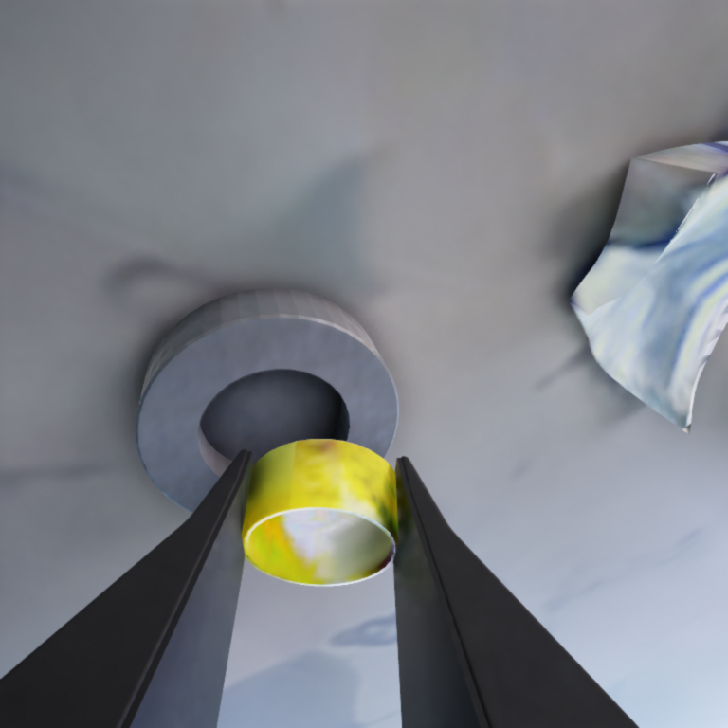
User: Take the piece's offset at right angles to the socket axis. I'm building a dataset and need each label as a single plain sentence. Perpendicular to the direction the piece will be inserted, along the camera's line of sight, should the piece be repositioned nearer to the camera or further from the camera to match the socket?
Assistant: It should be repositioned nearer to the camera.
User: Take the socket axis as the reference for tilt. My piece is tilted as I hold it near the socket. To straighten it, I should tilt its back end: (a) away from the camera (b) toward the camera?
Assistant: b
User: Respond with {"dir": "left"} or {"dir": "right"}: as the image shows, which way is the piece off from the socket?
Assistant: {"dir": "right"}
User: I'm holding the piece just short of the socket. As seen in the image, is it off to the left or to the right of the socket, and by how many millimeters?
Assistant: To the right, 9.3 mm
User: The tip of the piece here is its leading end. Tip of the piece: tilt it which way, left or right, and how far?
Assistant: 15° to the left
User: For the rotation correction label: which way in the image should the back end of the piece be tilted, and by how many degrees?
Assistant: Right, 15°
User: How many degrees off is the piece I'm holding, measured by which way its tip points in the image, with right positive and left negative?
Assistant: 15°
